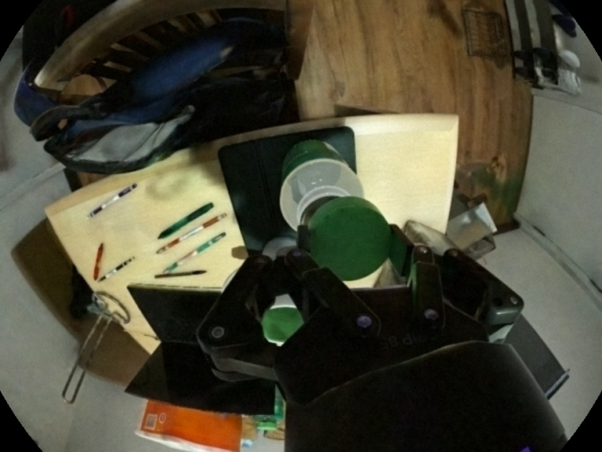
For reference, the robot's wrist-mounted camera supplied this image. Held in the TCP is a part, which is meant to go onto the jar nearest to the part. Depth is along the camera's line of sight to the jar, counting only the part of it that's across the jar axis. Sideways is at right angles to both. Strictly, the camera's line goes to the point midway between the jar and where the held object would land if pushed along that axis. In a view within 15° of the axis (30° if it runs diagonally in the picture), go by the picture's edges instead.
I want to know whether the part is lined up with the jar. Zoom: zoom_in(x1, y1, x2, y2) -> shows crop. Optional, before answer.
zoom_in(280, 150, 420, 290)
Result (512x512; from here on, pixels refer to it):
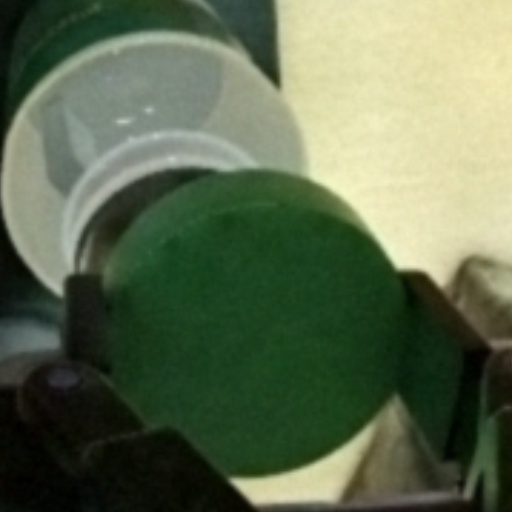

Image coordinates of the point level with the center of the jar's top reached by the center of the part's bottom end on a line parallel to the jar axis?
[226, 263]

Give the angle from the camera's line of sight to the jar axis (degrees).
32 degrees

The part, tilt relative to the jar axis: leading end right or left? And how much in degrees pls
Right, 1 degree

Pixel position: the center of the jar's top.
[183, 269]

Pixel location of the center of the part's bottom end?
[244, 310]

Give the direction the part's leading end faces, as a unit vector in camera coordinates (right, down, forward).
[0.00, -0.42, 0.91]

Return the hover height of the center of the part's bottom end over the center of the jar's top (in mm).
18.8 mm

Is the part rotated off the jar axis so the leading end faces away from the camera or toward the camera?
Away

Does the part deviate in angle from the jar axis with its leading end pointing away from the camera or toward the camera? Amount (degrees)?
Away, 7 degrees
